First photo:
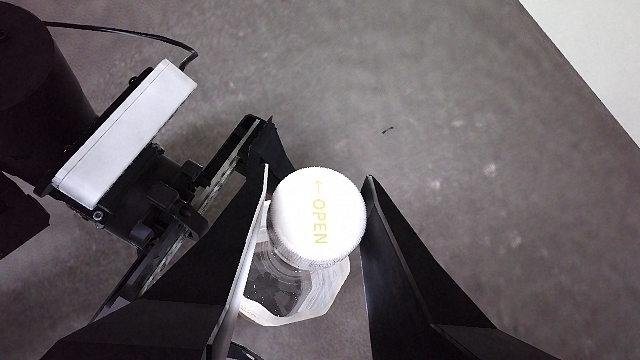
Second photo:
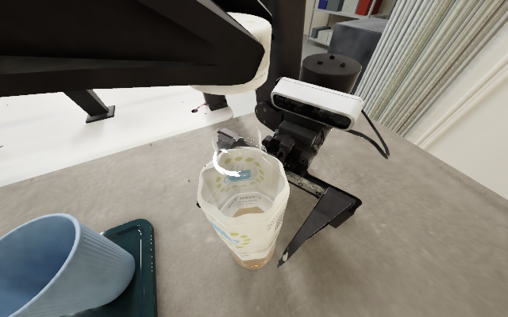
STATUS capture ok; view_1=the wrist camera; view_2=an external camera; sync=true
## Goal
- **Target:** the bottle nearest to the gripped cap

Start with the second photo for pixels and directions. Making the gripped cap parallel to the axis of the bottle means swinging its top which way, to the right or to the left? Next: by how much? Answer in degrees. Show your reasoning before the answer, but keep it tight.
Bottom at (226, 74)
10 mm back along its center line: (223, 41)
If it were straight, that would be at (222, 41)
The difference has a component of 1.5 px to the right
At about 3.14 px/mm, that's 1.5 / 3.14 = 0.5 mm
Its top leans asin(0.5 / 10) = 3° that way, so its bottom points to the left
=> Left, 3 deg
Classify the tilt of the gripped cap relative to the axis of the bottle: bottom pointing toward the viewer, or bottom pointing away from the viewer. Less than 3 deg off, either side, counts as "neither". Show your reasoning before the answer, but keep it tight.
If it were straight, the gripped cap would be seen about 69° from end-on
It's seen about 67° from end-on
Its top leans 69 - 67 = 2° toward the viewer, so its bottom points away from the viewer
=> neither
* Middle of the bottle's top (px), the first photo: (300, 241)
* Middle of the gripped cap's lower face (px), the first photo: (311, 225)
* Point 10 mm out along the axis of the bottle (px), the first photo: (304, 235)
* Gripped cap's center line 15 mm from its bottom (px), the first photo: (320, 211)
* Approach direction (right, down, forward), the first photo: [-0.18, 0.34, 0.92]
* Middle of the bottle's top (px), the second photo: (236, 136)
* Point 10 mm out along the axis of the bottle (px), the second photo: (234, 119)
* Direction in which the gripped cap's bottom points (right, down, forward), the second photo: [-0.03, 0.64, 0.77]
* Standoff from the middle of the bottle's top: 29.3 mm
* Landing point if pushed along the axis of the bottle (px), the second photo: (235, 135)
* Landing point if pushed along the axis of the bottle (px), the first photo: (299, 242)
